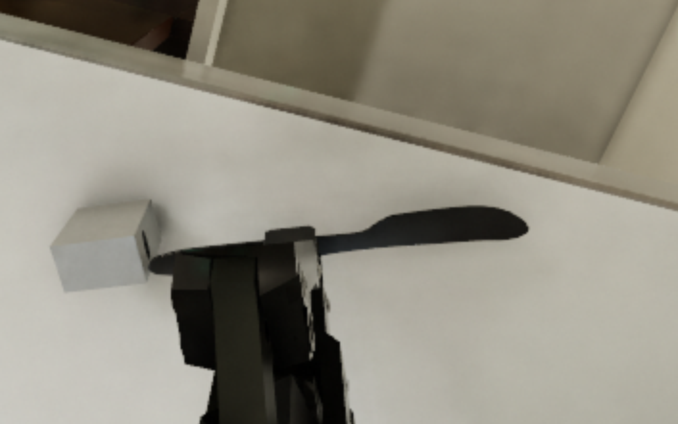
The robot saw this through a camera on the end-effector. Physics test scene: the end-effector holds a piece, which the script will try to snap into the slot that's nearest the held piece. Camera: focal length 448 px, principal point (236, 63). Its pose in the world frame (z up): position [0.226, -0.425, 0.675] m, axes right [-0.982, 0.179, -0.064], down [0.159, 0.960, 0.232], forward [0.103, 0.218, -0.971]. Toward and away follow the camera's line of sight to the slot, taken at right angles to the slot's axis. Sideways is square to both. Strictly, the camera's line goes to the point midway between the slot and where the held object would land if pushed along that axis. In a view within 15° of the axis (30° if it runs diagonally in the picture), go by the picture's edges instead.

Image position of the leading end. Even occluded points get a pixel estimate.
(148, 266)

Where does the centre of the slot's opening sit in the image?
(146, 245)

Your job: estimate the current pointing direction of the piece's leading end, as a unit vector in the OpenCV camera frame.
[-0.98, 0.17, 0.10]

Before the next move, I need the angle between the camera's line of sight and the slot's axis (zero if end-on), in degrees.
70.5

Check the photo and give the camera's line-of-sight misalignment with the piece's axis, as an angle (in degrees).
70.9

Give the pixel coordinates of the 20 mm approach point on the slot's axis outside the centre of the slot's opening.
(188, 239)

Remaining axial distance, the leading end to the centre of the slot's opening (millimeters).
3 mm

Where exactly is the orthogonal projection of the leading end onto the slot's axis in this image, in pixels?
(151, 244)

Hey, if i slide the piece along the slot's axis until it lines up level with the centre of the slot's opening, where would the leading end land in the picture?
(143, 267)

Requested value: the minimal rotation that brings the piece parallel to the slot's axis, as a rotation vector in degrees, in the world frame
[0, 0, 0]

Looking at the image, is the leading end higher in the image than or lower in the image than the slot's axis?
Lower

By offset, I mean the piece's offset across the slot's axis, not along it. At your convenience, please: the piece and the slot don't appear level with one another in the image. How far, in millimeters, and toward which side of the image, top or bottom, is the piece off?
Toward the bottom, 9 mm

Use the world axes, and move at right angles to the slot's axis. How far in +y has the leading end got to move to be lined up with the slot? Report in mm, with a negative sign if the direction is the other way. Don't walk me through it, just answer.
-5

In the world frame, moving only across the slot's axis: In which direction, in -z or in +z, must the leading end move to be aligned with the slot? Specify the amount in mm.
9 mm -z

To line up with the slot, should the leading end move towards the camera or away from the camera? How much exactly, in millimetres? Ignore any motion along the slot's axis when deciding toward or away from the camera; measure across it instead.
Unclear from this view: probably between 4 mm towards and 7 mm away. I'd look again from closer, or from another side.

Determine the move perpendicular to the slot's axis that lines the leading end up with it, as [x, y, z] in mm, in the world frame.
[0.0, -4.8, -9.1]
